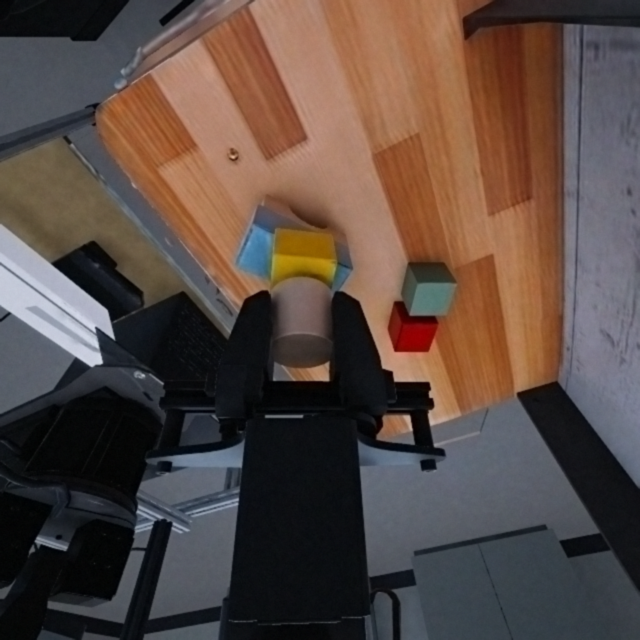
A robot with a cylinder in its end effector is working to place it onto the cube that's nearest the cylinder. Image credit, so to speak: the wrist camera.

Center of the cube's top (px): (301, 284)
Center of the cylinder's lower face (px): (301, 296)
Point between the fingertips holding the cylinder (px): (301, 307)
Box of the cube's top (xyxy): [268, 254, 338, 310]
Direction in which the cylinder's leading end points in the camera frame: [-0.02, -0.81, 0.59]
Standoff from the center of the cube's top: 5 mm
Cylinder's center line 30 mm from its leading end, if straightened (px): (302, 340)
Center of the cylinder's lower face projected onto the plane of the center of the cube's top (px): (301, 290)
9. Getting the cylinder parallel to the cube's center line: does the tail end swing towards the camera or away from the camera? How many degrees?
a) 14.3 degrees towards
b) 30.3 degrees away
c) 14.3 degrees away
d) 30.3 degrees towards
a
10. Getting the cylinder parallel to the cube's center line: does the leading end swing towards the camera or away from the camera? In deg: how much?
Away, 14.3 degrees
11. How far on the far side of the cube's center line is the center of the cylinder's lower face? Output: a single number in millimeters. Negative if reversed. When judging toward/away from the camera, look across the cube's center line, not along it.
3
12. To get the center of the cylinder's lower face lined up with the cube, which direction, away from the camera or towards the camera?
Towards
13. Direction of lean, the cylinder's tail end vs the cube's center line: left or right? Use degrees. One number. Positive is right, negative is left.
-1.3
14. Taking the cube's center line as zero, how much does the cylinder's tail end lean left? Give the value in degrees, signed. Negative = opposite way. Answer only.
1.3
